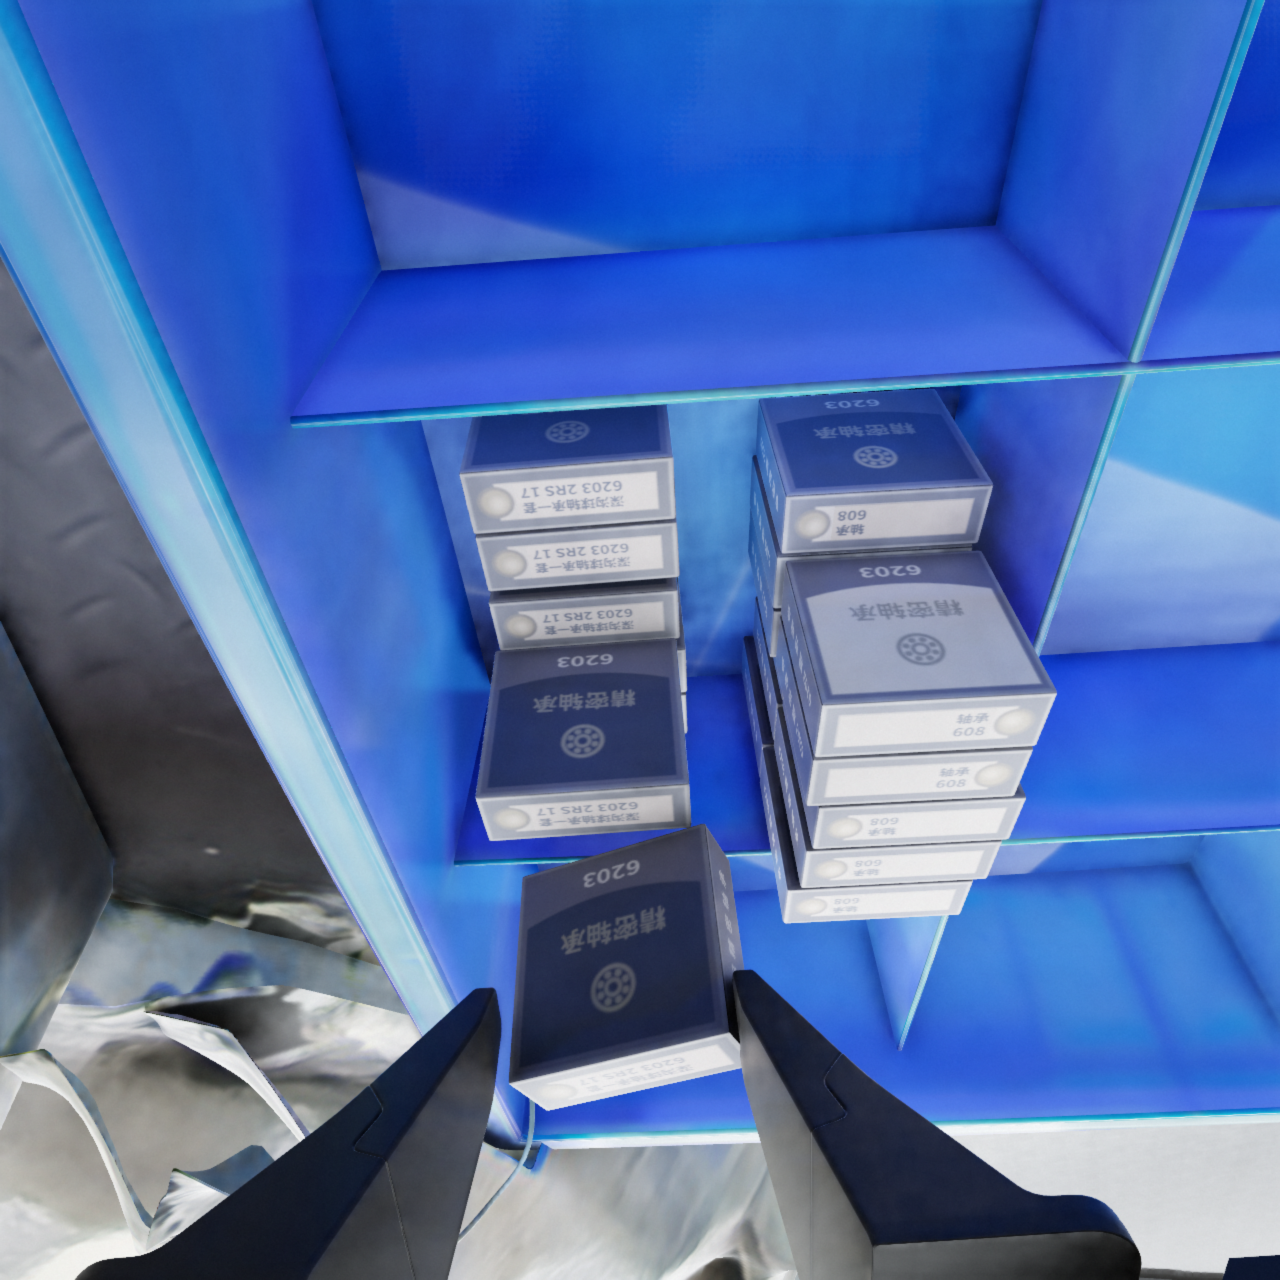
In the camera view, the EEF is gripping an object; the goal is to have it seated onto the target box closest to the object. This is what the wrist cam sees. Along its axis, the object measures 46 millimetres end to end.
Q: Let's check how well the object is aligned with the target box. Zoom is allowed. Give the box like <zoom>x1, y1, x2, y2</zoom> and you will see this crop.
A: <zoom>410, 530, 1110, 1230</zoom>
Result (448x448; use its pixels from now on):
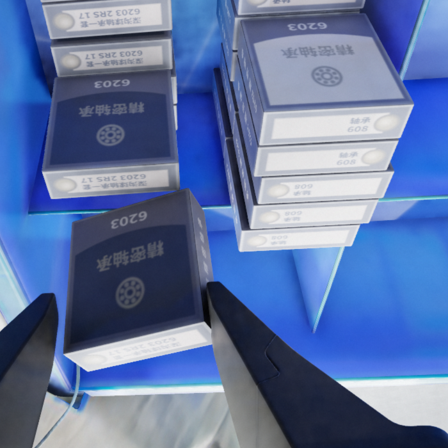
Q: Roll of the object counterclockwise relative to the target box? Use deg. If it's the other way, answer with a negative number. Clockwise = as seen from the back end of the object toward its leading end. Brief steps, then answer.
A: Across its leading end, its midline runs from (81, 232) to (196, 199)
Matched to the target box, that would run from (75, 220) to (200, 211)
So it's rolled about 20° counterclockwise
=> +20
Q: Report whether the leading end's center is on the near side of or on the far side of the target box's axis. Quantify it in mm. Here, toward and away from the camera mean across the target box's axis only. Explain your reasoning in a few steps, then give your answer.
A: Leading end at (137, 216), target box at (124, 122)
Gap along the axis ≈ 47.0 mm
Pushed straight on, it lands at (135, 118)
Its miss has a component of 3.1 px to the near side
Scale that way ≈ 1.6 px/mm
Offset = 3.1 / 1.6 = 1.9 mm
=> 1.9 mm to the near side
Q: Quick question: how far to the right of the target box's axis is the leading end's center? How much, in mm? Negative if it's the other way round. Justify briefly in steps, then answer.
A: Leading end at (137, 216), target box at (124, 122)
Gap along the axis ≈ 47.0 mm
Pushed straight on, it lands at (135, 118)
Its miss has a component of 11.8 px right
Scale that way ≈ 2.37 px/mm
Offset = 11.8 / 2.37 = 5.0 mm
=> +5.0
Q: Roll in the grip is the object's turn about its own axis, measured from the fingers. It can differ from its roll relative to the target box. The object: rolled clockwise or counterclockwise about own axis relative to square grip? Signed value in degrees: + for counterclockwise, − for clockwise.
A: +20
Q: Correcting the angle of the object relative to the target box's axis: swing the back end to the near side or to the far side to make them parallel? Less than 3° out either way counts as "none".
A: none
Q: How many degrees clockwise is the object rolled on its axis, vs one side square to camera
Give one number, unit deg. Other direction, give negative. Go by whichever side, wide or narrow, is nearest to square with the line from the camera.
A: -23
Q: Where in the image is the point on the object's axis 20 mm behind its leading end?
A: (139, 268)
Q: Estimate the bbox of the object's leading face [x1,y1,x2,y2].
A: [71, 186, 204, 242]
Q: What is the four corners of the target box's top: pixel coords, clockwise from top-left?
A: (67, 112), (177, 105), (178, 131), (73, 138)
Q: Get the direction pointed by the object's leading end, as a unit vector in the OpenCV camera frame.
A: [-0.04, -0.66, 0.75]
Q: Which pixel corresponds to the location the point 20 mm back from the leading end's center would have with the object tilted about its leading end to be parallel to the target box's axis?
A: (138, 268)
